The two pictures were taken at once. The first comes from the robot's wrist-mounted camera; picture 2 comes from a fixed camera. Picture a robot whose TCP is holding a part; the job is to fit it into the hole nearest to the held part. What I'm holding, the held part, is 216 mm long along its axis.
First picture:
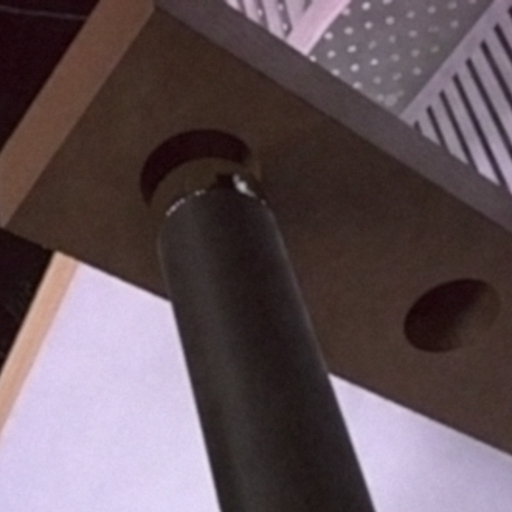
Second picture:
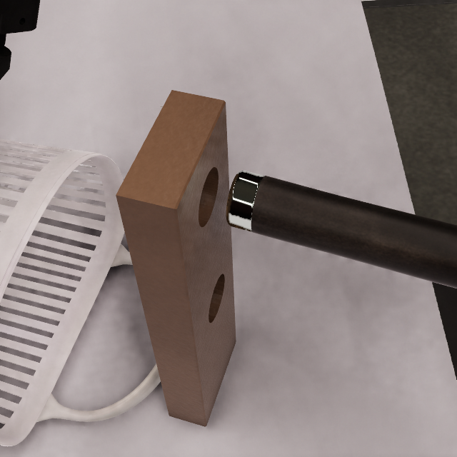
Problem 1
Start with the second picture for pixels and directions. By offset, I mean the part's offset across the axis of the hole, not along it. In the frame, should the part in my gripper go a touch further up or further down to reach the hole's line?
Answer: down
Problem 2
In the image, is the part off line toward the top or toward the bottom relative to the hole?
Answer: Toward the top
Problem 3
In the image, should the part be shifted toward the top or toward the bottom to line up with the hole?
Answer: Toward the bottom
